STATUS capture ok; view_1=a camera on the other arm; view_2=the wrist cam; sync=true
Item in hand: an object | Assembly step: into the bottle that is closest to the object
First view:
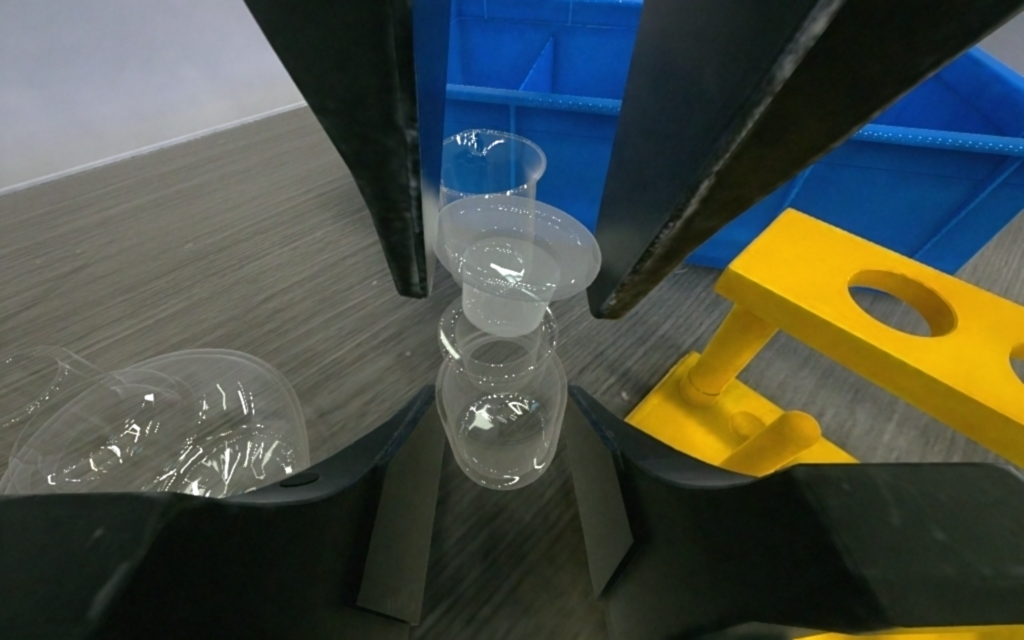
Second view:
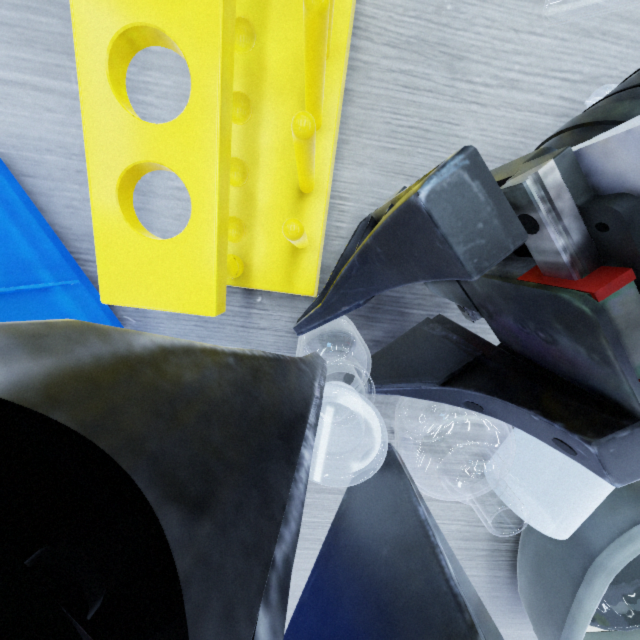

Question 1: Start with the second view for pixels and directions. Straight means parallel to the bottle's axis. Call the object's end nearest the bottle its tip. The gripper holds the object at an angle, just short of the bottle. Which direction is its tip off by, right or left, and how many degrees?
Right, 12 degrees
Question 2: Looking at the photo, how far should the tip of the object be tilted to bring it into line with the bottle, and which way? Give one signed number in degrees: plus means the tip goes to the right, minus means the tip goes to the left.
-12°
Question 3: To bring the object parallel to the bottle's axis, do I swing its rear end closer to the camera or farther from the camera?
farther
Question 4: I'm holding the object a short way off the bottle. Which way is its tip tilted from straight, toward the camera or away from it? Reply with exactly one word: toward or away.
away
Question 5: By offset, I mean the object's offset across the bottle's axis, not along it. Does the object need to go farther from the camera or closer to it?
Farther from the camera, by 1 mm.
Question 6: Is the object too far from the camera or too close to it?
Too close to the camera, by 1 mm.
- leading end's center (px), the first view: [502, 307]
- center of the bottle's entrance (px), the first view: [497, 326]
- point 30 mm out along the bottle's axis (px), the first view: [492, 240]
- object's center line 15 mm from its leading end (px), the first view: [513, 260]
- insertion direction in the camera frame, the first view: [0.01, 0.62, 0.78]
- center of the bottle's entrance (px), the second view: [340, 396]
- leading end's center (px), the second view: [336, 404]
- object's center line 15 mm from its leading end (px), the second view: [332, 426]
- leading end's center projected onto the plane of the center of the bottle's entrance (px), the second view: [335, 395]
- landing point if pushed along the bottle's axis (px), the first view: [503, 322]
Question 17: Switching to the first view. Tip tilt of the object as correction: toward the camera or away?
As correction, the tip should be tilted 7° away from the camera.
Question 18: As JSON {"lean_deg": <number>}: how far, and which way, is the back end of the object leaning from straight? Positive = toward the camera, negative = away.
{"lean_deg": -7}
